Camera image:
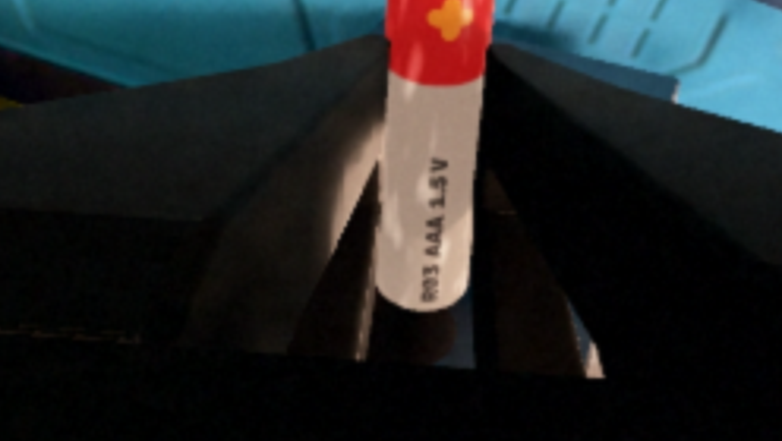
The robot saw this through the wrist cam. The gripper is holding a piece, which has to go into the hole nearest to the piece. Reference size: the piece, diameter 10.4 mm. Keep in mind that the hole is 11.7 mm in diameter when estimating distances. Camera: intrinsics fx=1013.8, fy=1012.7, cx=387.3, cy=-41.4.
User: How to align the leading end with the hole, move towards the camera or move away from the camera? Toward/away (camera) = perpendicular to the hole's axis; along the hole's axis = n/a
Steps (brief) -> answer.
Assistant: Leading end at [420, 280], hole at [402, 328]
Gap along the axis ≈ 2.6 mm
Pushed straight in, it lands at [419, 298]
Its miss has a component of 30.7 px away from the camera
Scale that way ≈ 6.6 px/mm
Offset = 30.7 / 6.6 = 4.7 mm
Answer: towards
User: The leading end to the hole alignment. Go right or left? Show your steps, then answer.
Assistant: Leading end at [420, 280], hole at [402, 328]
Gap along the axis ≈ 2.6 mm
Pushed straight in, it lands at [419, 298]
Its miss has a component of 15.0 px right
Scale that way ≈ 9.06 px/mm
Offset = 15.0 / 9.06 = 1.7 mm
Answer: left
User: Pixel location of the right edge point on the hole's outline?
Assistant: [456, 332]
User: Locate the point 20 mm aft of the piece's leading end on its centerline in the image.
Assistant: [431, 130]
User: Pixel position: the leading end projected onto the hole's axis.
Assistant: [403, 309]
